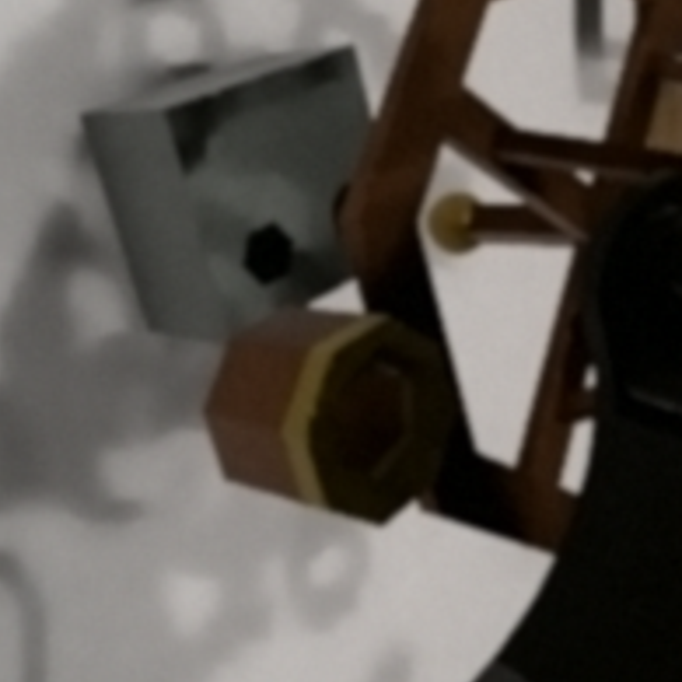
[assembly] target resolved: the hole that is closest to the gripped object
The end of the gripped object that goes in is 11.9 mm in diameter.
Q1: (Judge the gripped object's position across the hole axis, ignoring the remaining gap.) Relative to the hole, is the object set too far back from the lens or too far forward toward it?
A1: Too far forward toward the lens, 3.2 mm.

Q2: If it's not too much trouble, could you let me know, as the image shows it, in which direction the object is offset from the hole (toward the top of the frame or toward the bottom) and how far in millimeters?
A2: Toward the bottom of the frame, 1.6 mm

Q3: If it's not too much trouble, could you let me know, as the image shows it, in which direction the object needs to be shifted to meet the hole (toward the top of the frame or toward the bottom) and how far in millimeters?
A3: Toward the top of the frame, 1.6 mm

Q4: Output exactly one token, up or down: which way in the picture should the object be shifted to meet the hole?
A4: up
